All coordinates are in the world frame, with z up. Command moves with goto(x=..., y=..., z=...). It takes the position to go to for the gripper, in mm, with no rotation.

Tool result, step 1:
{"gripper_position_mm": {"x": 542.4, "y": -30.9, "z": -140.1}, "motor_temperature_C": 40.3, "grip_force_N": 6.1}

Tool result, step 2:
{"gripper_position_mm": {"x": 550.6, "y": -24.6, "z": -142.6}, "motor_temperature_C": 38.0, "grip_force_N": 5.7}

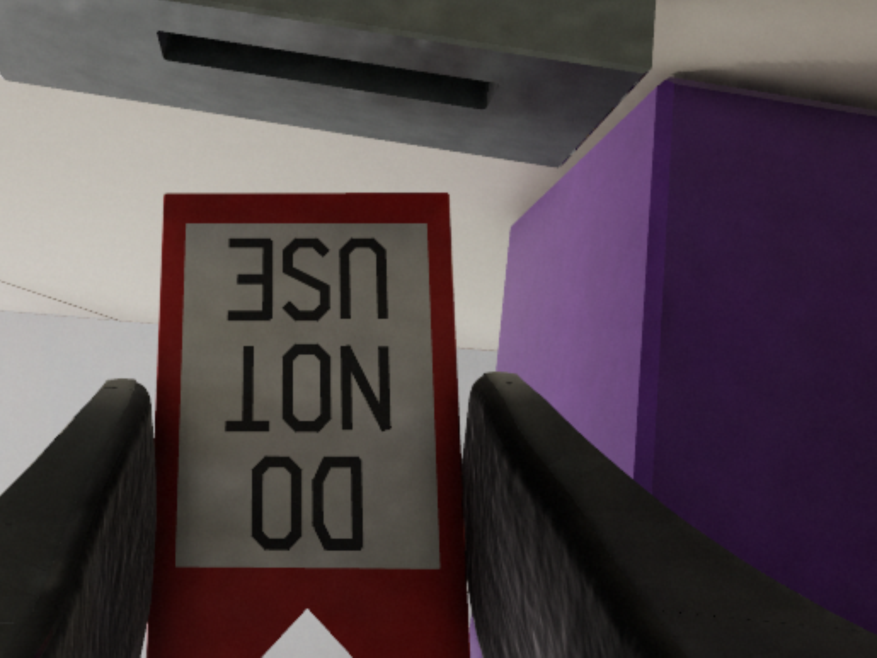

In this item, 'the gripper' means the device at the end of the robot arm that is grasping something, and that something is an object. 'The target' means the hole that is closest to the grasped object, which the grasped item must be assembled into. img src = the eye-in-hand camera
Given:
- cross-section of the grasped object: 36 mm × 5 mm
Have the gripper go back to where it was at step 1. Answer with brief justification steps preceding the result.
Now at {"x": 550.6, "y": -24.6, "z": -142.6}
Move by {"x": -8.2, "y": -6.3, "z": 2.5}
x: 550.6 - 8.2 = 542.4
y: -24.6 - 6.3 = -30.9
z: -142.6 + 2.5 = -140.1
So: goto(x=542.4, y=-30.9, z=-140.1)
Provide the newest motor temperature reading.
38.0 C
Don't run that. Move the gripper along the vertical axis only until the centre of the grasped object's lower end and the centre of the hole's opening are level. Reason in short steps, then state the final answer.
Now at {"x": 550.6, "y": -24.6, "z": -142.6}
Move by {"x": 0.0, "y": 0.0, "z": -11.5}
x: 550.6 + 0.0 = 550.6
y: -24.6 + 0.0 = -24.6
z: -142.6 - 11.5 = -154.1
So: goto(x=550.6, y=-24.6, z=-154.1)
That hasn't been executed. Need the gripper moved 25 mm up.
goto(x=550.6, y=-24.6, z=-117.6)
